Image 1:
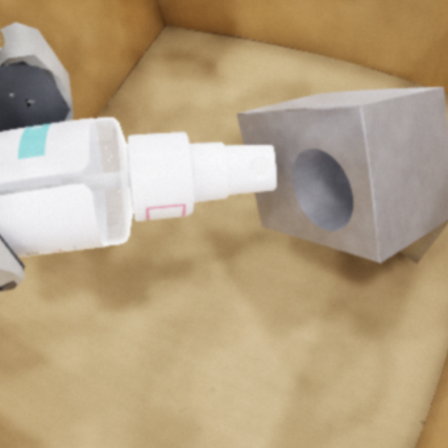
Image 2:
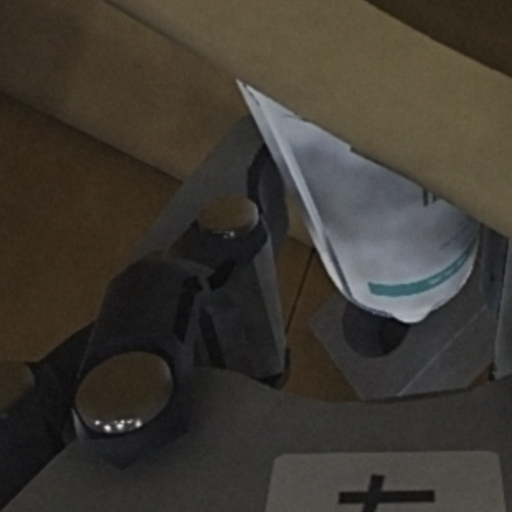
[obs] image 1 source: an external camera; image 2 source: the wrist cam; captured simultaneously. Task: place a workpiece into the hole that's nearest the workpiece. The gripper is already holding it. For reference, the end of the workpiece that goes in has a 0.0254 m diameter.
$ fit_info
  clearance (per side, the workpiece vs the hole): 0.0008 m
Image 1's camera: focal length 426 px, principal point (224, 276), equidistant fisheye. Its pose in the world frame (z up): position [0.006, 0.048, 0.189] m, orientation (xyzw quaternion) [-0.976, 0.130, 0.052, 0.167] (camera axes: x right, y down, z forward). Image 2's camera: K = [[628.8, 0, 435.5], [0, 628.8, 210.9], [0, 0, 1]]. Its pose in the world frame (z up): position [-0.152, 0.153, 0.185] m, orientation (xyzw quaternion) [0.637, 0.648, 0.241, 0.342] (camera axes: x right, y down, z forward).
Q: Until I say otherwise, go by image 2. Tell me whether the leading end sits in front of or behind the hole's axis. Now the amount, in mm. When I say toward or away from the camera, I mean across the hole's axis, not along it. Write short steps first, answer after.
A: Image 2: leading end at (410, 301), hole at (376, 318)
Image 1: leading end at (272, 167), hole at (320, 190)
Let g be the gap along the axis, d the offset away from image 2's camera, and s the offset downward in image 2
s ≈ -9.7 mm
In image 2 it looks -8.3 mm out along the axis: 0.51 g + 0.86 d + 0.04 s = -8.3
In image 1 it looks 11.2 mm out along the axis: 0.77 g - 0.01 d - 0.64 s = 11.2
Solving: g = 6.3 mm, d = -12.9 mm
So: 12.9 mm in front

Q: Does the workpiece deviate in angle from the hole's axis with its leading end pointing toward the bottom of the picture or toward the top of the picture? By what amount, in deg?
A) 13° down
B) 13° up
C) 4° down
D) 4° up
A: A

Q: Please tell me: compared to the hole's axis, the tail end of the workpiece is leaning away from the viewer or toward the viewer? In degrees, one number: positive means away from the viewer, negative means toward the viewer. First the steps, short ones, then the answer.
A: Leading end at (410, 301)
50 mm back along its center line: (401, 243)
If it were straight, that would be at (329, 261)
The difference has a component of 49.3 px toward the viewer
At about 3.2 px/mm, that's 49.3 / 3.2 = 15.4 mm
Its tail end leans asin(15.4 / 50) = 18° that way, so its leading end points away from the viewer
So: -18

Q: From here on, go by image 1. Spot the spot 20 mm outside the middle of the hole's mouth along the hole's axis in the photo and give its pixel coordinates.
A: (270, 211)

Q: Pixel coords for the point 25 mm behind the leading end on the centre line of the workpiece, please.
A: (195, 172)

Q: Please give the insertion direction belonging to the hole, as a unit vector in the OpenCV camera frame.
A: [0.83, -0.40, 0.39]

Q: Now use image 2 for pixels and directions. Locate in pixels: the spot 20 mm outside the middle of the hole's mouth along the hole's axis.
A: (346, 306)

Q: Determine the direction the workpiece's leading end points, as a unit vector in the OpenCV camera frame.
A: [0.01, 0.43, 0.90]

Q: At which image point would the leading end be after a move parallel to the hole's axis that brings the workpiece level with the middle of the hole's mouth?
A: (418, 305)

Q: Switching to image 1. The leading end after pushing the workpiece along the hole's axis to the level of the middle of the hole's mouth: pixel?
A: (287, 162)

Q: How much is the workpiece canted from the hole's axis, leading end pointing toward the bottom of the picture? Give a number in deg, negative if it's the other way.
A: +17

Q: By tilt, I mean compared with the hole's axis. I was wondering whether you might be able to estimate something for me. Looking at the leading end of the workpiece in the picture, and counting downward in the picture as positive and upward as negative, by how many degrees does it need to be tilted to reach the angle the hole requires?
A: -17°
